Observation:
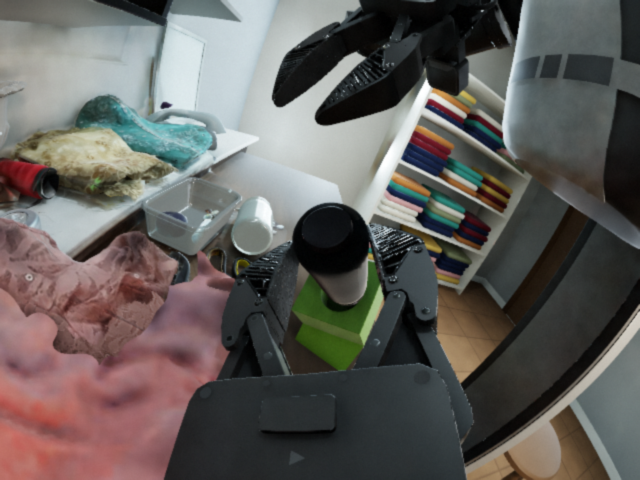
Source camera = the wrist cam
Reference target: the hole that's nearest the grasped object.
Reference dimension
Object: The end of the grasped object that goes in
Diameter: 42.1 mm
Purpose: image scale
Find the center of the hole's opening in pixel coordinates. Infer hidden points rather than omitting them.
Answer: [341, 292]
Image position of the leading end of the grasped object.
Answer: [346, 288]
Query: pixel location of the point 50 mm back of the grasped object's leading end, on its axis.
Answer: [341, 272]
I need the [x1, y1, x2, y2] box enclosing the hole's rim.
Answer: [320, 273, 362, 311]
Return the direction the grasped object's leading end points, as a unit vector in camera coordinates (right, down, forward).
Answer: [0.18, 0.43, 0.88]
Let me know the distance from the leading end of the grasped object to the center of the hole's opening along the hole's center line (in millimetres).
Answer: 5 mm
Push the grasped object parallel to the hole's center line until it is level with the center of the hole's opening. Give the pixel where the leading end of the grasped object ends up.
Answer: [347, 290]
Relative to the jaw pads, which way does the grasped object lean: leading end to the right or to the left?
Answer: left
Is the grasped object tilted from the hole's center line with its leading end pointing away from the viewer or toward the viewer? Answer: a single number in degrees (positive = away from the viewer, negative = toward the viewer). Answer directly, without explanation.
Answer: +11
